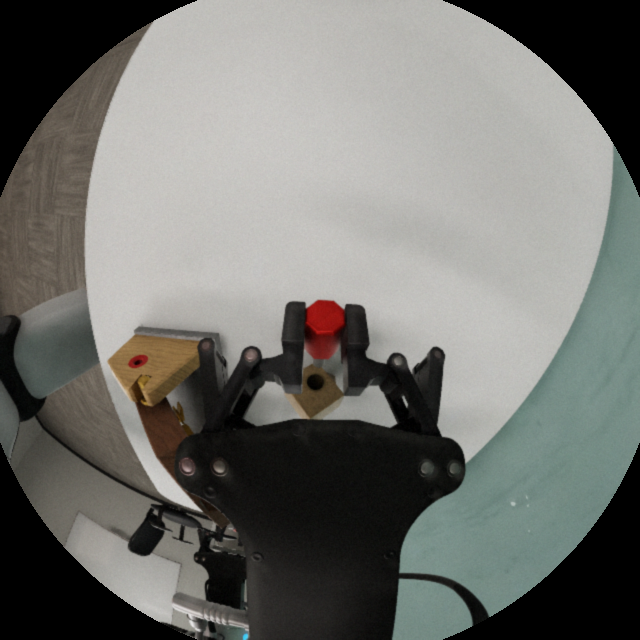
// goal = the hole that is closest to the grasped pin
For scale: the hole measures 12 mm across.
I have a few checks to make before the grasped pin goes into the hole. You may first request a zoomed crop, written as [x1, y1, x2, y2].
[250, 310, 350, 410]
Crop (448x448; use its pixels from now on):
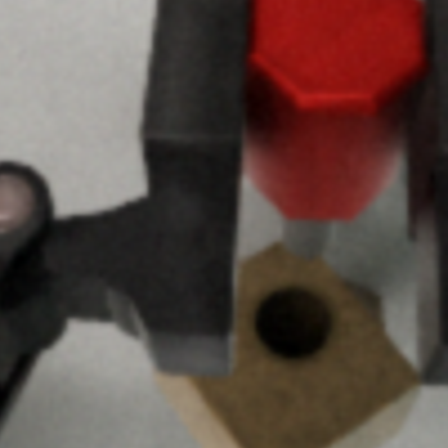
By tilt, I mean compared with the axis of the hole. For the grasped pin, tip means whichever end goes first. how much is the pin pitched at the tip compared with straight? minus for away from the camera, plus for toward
-9.4°
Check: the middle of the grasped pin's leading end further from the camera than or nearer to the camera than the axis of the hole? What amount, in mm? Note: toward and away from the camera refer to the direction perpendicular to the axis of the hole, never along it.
0 mm
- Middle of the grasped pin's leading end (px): (306, 236)
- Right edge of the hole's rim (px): (332, 328)
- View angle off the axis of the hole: 23.8°
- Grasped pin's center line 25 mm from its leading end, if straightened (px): (322, 130)
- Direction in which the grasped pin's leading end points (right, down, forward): [-0.06, 0.49, 0.87]
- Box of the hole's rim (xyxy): [254, 287, 332, 358]
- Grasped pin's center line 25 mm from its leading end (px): (318, 162)
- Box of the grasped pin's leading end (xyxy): [280, 212, 332, 260]
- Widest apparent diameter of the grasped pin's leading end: 52 px
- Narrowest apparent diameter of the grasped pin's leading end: 49 px
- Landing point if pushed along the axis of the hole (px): (292, 321)
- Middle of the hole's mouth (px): (293, 322)
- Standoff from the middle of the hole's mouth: 28 mm
